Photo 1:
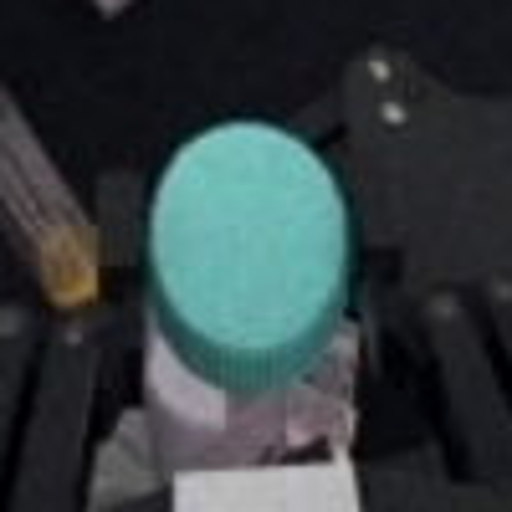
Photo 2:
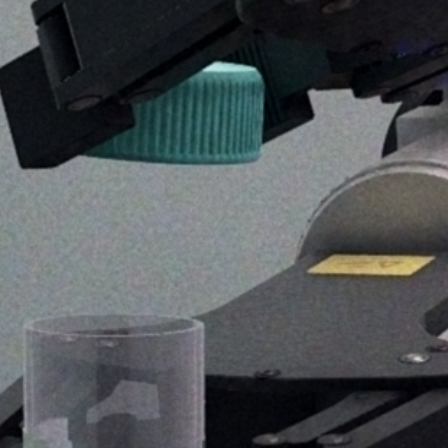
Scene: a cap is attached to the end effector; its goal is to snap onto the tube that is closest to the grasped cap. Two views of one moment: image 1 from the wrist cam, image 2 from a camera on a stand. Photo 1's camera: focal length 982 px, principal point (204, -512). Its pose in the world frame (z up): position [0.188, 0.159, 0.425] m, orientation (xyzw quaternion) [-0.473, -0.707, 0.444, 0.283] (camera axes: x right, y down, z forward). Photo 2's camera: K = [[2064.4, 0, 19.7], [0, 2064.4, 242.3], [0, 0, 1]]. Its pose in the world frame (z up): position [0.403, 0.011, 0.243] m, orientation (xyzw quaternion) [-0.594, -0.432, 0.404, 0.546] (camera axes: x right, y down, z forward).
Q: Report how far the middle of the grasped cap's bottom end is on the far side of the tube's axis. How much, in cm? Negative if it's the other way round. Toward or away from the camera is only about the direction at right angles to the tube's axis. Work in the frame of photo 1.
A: -0.2

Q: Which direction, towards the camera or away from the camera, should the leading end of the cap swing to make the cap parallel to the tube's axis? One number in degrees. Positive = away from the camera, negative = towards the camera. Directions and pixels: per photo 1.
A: -6

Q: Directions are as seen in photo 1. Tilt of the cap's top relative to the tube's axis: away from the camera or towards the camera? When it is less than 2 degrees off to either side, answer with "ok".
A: towards

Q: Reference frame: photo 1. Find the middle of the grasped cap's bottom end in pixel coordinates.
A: (246, 264)

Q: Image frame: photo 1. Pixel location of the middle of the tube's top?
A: (212, 331)

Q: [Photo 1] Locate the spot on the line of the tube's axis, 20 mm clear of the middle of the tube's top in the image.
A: (210, 272)

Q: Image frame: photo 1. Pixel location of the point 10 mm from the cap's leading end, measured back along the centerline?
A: (247, 238)

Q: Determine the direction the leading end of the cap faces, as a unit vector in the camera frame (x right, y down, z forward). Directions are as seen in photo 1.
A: [0.01, 0.85, 0.53]

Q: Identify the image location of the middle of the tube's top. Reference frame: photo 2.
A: (113, 323)

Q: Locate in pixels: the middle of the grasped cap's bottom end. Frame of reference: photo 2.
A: (150, 151)

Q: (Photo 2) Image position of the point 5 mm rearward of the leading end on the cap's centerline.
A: (152, 119)

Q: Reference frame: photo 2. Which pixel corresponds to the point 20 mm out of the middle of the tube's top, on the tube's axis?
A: (112, 194)

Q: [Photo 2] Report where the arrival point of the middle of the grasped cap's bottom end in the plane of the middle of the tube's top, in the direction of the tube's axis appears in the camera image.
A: (150, 321)

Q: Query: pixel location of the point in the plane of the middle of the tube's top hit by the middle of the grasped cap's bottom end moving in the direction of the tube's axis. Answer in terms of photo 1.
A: (246, 343)

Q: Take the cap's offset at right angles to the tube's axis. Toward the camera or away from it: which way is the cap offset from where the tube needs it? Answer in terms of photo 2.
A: Away

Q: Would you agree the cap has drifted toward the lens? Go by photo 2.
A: No
